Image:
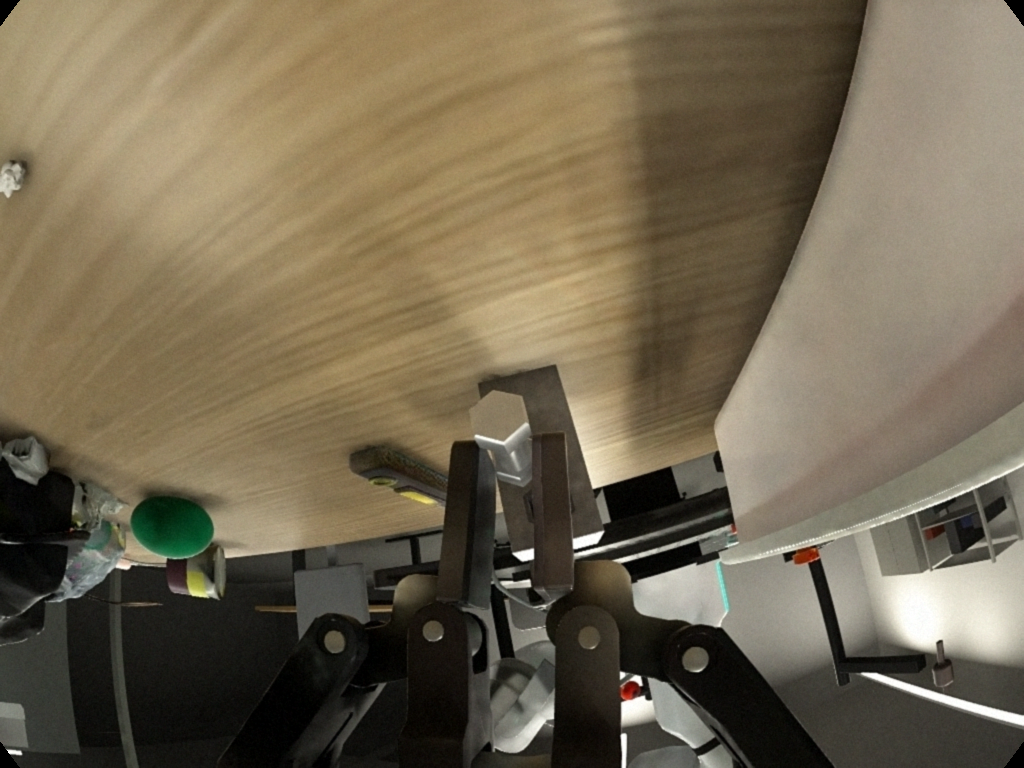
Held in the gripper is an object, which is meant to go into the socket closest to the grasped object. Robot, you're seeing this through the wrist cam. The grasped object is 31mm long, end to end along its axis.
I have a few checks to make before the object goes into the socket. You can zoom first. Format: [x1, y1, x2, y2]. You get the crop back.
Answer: [440, 380, 600, 540]
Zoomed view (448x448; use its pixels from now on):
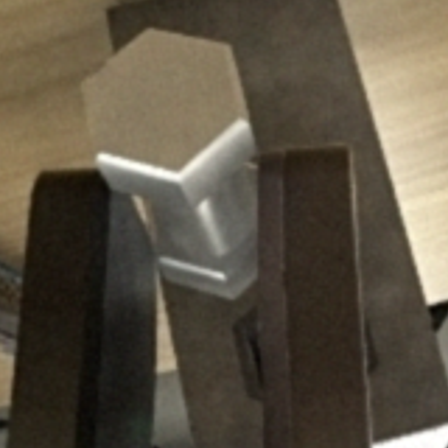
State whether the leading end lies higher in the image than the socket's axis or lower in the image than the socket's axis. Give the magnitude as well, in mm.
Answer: 3.2 mm higher
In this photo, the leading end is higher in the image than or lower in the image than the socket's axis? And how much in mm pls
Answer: 3.2 mm higher
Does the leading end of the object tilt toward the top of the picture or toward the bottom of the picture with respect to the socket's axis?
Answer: Down
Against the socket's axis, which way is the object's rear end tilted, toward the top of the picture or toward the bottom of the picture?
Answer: Up
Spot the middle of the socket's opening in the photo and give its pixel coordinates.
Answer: (305, 346)
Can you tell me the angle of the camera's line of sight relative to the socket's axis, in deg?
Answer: 12
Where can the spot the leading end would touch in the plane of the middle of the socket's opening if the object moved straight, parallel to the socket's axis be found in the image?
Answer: (251, 323)
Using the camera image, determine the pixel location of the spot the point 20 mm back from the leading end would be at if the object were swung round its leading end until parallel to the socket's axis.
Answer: (195, 164)
